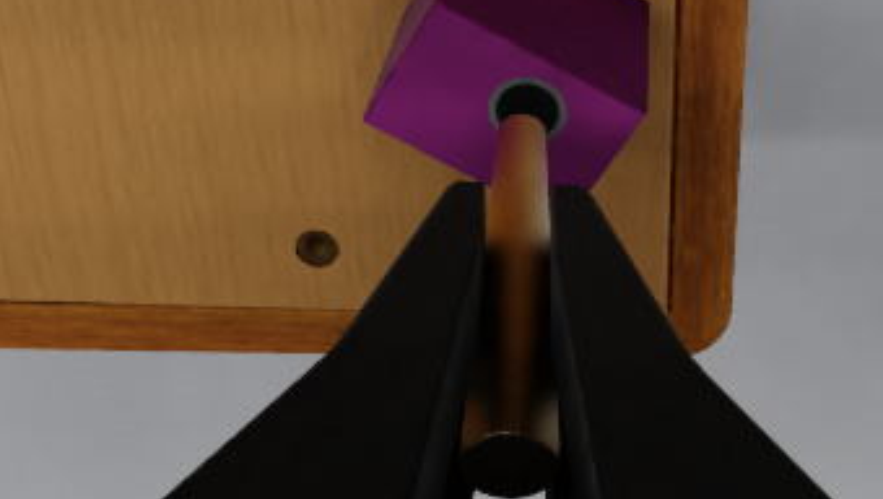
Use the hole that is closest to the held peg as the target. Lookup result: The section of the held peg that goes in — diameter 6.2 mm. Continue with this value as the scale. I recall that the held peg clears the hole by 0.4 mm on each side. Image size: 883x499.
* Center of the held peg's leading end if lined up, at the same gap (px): [522, 139]
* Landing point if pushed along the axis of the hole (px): [526, 105]
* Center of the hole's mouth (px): [527, 111]
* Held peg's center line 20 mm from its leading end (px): [516, 271]
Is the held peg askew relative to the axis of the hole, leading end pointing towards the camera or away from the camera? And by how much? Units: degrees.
3.9 degrees towards
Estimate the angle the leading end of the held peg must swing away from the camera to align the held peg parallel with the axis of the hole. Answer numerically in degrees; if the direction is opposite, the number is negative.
+3.9
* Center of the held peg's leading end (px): [521, 133]
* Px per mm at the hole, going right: 9.1
